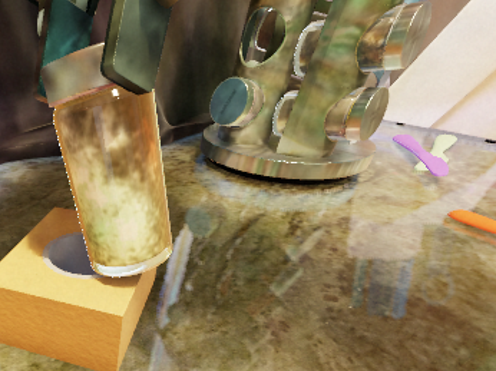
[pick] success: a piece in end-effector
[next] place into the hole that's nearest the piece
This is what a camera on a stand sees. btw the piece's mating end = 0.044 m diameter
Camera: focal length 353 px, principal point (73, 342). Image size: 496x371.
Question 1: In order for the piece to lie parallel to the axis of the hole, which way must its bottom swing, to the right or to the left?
left

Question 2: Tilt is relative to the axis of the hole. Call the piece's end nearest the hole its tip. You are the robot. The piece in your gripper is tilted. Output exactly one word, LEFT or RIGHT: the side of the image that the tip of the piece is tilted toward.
RIGHT

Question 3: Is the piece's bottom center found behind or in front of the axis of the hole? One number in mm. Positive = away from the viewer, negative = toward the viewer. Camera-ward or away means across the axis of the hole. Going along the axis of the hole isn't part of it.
-16

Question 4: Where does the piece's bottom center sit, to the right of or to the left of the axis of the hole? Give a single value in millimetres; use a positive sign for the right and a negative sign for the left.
+26

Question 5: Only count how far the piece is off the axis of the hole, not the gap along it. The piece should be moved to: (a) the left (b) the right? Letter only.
a

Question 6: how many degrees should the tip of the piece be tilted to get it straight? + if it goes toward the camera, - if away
-8.7°

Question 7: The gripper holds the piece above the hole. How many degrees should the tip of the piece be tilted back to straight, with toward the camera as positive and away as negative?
-8.7°

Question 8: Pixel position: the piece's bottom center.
(131, 259)

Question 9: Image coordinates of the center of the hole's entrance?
(87, 253)

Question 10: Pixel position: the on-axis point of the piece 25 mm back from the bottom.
(122, 214)

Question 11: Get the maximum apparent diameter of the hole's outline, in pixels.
78 px

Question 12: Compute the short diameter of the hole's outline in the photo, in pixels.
41 px

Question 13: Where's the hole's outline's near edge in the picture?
(83, 275)

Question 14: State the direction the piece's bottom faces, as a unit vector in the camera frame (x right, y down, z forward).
[0.27, 0.80, 0.54]

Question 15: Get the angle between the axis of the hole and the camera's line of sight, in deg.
59.5°

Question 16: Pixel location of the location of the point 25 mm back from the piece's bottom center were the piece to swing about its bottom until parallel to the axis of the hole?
(136, 215)

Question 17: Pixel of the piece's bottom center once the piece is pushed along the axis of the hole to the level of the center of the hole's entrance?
(130, 269)
